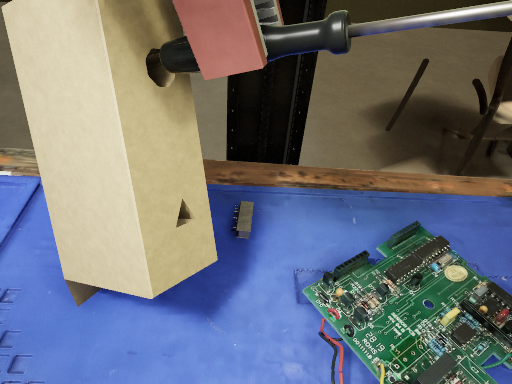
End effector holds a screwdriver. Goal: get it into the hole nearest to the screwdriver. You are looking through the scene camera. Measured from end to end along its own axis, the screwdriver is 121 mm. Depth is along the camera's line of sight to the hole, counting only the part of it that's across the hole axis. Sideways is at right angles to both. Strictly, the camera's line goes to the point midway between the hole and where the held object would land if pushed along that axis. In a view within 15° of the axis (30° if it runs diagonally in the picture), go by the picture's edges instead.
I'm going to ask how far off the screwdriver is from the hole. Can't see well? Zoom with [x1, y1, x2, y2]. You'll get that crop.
[120, 0, 220, 100]
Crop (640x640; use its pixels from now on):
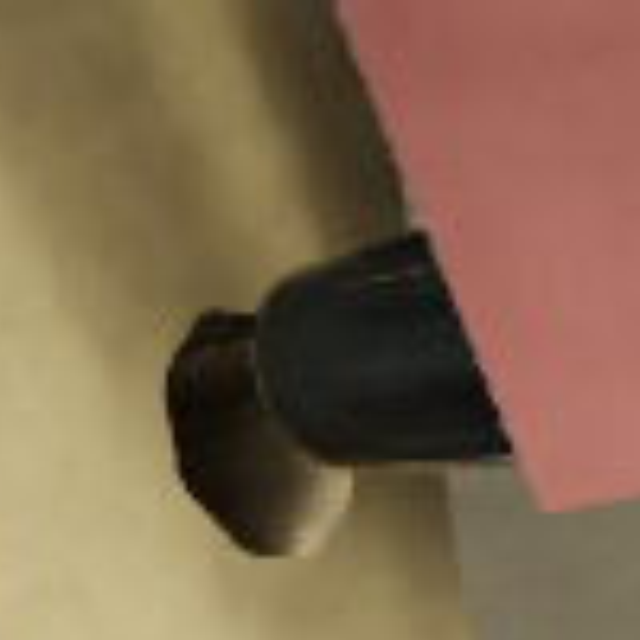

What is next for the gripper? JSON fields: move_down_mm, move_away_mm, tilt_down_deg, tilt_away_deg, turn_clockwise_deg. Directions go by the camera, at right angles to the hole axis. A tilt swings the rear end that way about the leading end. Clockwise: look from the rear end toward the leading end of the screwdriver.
{"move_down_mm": 2.5, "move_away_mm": 0.0, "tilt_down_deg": -6, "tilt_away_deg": -8, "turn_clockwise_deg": 0}

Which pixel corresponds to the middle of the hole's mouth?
(261, 435)

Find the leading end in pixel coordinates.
(294, 373)

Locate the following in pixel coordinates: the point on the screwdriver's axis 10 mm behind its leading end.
(459, 349)

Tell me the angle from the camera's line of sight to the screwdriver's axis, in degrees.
55

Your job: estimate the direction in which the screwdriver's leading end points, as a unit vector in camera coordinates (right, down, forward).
[-0.92, -0.02, 0.40]

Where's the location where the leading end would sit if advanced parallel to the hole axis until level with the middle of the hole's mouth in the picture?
(245, 387)

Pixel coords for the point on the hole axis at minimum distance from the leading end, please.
(309, 422)
